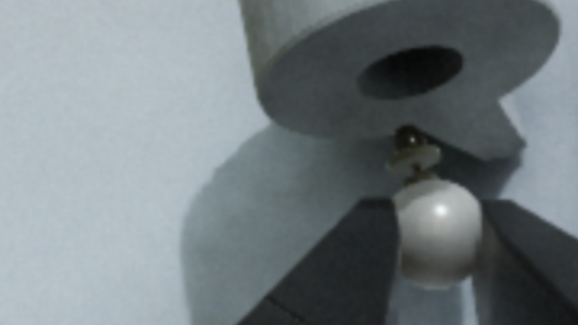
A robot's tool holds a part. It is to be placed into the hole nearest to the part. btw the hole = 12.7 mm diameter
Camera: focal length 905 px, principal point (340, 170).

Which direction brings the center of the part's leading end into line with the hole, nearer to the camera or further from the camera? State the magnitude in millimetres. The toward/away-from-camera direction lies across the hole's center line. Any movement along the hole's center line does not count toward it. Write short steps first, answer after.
Leading end at (404, 127), hole at (410, 74)
Gap along the axis ≈ 2.3 mm
Pushed straight in, it lands at (400, 110)
Its miss has a component of 32.2 px further from the camera
Scale that way ≈ 3.41 px/mm
Offset = 32.2 / 3.41 = 9.4 mm
Answer: 9.4 mm nearer

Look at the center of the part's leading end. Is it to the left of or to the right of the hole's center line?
Left

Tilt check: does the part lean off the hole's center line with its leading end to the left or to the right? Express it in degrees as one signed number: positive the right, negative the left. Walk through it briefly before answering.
Leading end at (404, 127)
20 mm back along its center line: (447, 282)
If it were straight, that would be at (443, 281)
The difference has a component of 4.2 px to the right
At about 8.58 px/mm, that's 4.2 / 8.58 = 0.5 mm
Its tail end leans asin(0.5 / 20) = 1° that way, so its leading end points to the left
Answer: -1

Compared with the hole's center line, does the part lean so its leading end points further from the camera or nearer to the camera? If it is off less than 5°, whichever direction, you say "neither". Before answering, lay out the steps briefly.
If it were straight, the part would be seen about 68° from end-on
It's seen about 71° from end-on
Its tail end leans 71 - 68 = 3° further from the camera, so its leading end points nearer to the camera
Answer: neither
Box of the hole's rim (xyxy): [356, 46, 463, 99]
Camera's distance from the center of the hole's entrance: 10.5 cm
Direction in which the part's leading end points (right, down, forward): [-0.23, -0.93, 0.30]
